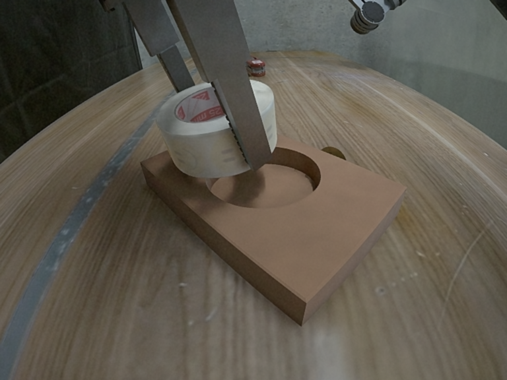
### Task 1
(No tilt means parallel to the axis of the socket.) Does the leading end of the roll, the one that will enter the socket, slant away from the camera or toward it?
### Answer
away
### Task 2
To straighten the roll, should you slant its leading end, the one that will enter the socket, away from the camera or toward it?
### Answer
toward
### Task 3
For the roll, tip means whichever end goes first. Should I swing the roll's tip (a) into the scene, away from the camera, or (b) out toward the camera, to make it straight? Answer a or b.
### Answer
b
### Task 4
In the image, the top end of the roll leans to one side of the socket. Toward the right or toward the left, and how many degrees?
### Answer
Toward the left, 6°
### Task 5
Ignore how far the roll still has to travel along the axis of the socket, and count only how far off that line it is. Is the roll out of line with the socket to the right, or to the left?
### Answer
left
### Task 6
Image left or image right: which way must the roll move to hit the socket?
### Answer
Image right
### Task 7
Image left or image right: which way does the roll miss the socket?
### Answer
Image left
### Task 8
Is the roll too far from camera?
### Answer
Yes
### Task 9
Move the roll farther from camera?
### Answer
No
